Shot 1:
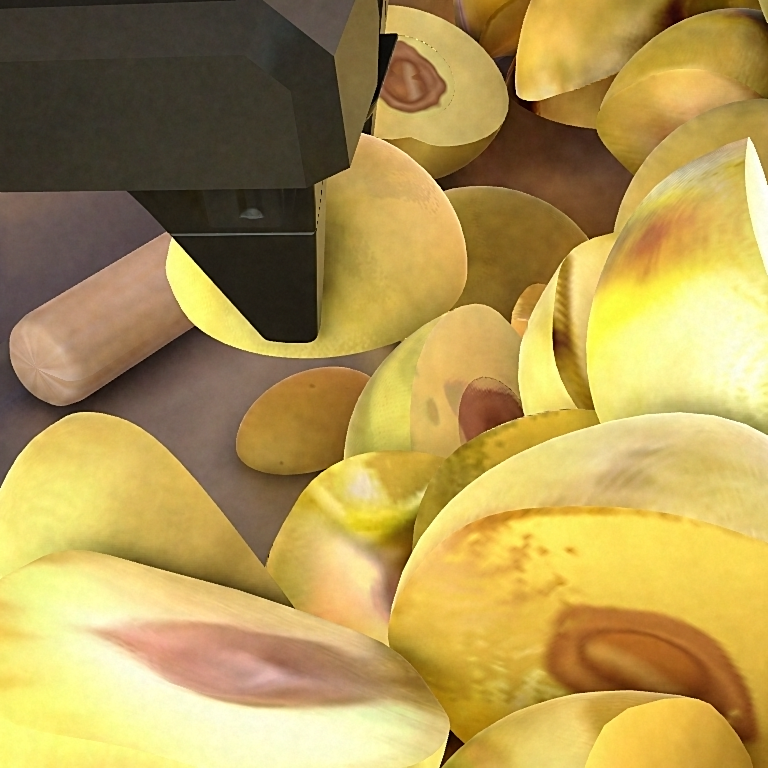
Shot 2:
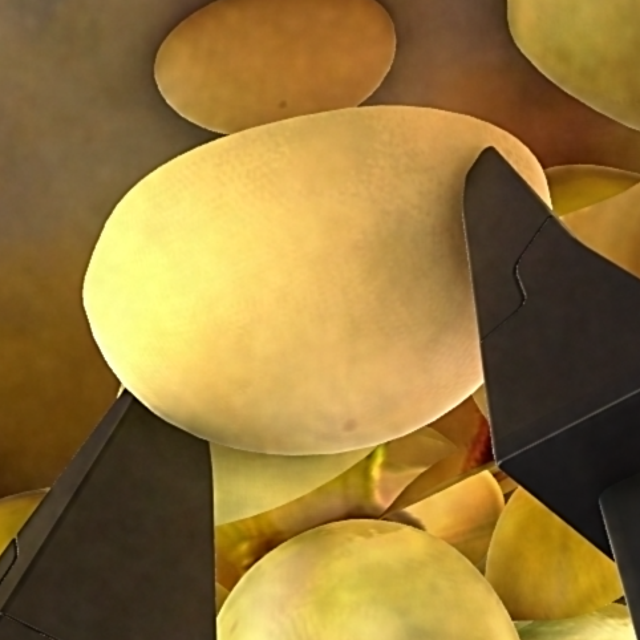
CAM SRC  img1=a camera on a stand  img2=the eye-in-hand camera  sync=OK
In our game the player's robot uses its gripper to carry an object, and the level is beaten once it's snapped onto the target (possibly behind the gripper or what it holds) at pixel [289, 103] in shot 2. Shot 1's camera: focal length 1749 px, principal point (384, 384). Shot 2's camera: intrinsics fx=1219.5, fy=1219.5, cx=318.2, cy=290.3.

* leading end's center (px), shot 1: (319, 270)
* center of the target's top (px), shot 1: (315, 385)
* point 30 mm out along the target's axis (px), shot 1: (318, 272)
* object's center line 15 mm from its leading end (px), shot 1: (325, 212)
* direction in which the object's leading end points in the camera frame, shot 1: [-0.11, 0.78, 0.61]
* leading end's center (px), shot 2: (318, 255)
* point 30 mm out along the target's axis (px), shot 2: (327, 230)
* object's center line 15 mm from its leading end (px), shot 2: (341, 336)
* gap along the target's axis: 32.4 mm
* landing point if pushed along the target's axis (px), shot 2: (278, 117)
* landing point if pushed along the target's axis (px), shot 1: (317, 393)
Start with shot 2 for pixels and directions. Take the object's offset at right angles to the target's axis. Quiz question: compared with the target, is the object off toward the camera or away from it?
Away from it
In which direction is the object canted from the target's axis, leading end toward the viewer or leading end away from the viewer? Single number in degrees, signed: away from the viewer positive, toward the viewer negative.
-5
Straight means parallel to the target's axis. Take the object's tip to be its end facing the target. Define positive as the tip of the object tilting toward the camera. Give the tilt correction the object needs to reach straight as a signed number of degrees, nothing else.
-5
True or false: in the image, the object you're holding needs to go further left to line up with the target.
False
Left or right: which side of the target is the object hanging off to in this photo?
left
